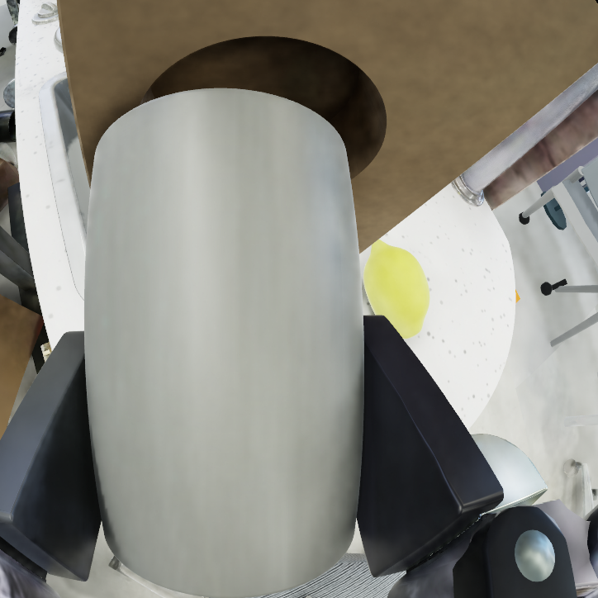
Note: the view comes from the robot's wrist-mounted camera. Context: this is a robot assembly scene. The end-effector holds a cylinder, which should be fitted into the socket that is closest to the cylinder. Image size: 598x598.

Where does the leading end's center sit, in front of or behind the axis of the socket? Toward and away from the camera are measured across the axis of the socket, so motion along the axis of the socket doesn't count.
behind
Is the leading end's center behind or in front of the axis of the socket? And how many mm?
1.4 mm behind
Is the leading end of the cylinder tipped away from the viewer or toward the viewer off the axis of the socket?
toward
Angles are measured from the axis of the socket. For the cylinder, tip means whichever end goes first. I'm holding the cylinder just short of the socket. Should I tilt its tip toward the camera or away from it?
Away from the camera.
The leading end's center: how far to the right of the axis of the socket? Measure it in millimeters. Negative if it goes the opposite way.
-7.5
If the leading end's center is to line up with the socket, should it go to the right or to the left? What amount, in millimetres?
7.5 mm right
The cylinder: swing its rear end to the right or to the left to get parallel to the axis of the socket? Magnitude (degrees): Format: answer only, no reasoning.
0°
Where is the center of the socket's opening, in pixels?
[261, 141]
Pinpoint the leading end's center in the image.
[219, 163]
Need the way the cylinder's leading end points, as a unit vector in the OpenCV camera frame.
[-0.03, -1.00, 0.02]
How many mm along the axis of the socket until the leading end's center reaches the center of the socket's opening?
3.7 mm
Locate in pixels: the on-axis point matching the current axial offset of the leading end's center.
[263, 156]
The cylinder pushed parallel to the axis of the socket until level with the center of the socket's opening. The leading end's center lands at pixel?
[219, 148]
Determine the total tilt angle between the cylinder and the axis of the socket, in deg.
11
